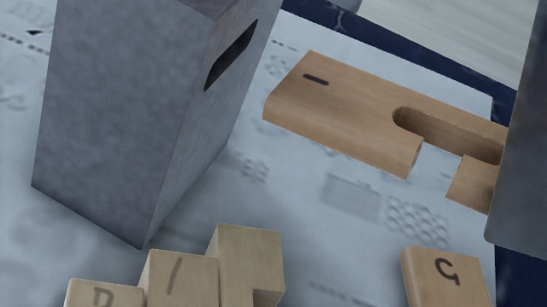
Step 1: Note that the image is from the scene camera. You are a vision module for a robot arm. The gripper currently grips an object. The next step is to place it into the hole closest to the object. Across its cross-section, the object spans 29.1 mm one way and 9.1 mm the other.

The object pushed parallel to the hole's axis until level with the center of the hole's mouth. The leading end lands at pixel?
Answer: (232, 53)
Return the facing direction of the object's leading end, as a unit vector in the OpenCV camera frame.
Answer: [-0.89, -0.39, 0.24]
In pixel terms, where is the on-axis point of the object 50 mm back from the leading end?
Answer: (462, 155)
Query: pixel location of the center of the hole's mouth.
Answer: (231, 53)
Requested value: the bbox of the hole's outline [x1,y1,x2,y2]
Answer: [203, 19, 257, 91]
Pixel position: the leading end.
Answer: (287, 83)
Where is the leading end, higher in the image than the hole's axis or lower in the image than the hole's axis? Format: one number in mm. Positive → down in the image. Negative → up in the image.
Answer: -0.2
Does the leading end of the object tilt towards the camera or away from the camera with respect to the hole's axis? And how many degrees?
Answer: away, 8 degrees
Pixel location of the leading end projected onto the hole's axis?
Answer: (286, 84)
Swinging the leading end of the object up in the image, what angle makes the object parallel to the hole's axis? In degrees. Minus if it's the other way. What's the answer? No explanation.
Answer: 6
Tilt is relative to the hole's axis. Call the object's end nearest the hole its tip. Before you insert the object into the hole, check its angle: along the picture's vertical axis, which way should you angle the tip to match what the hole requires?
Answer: Up
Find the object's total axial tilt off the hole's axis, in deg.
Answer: 10 degrees
